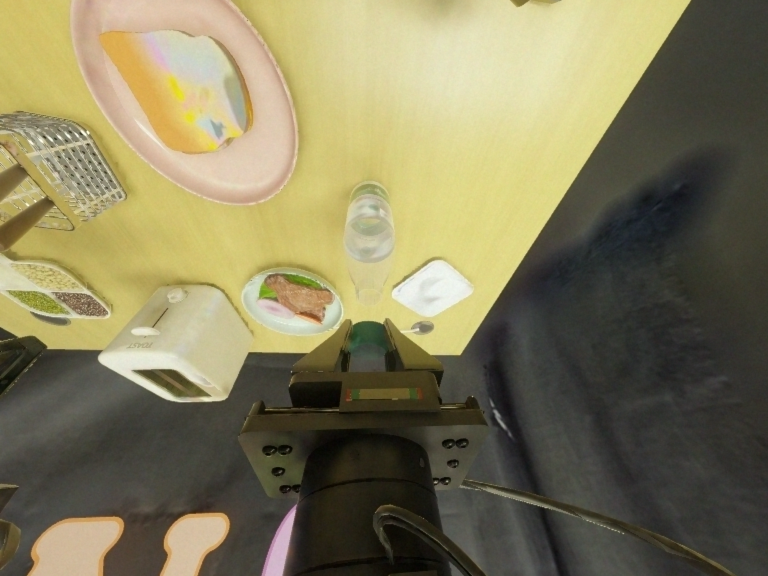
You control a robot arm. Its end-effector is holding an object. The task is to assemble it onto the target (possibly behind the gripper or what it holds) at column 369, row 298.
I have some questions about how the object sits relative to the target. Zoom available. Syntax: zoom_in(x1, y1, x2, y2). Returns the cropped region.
zoom_in(310, 280, 420, 390)
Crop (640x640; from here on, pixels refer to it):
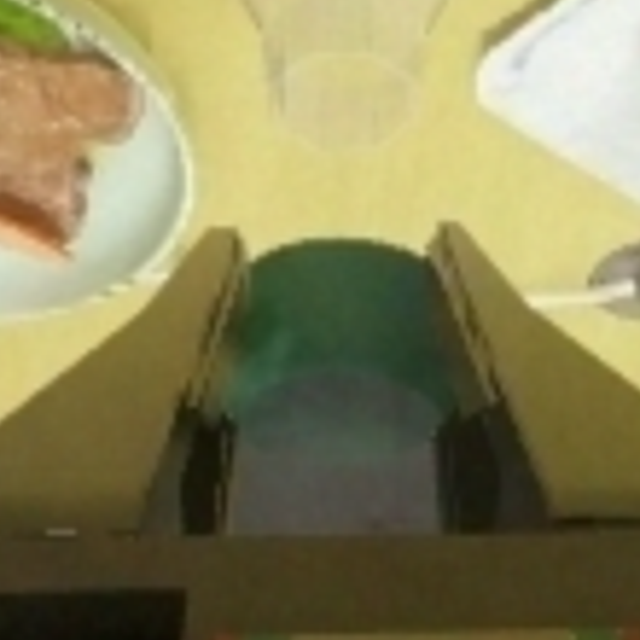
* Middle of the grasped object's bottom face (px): (341, 298)
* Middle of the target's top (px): (344, 104)
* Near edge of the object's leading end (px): (341, 236)
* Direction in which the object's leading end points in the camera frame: [-0.02, -0.75, 0.66]
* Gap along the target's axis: 32.5 mm
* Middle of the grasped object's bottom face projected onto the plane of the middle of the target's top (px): (343, 128)
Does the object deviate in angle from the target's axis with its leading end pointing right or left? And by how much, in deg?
Right, 1°
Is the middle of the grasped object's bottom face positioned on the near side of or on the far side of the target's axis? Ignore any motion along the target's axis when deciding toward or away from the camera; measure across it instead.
Far side
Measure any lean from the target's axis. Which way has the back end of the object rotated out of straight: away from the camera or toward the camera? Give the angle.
Away from the camera, 4°
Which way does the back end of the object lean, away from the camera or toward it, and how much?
Away from the camera, 4 degrees.
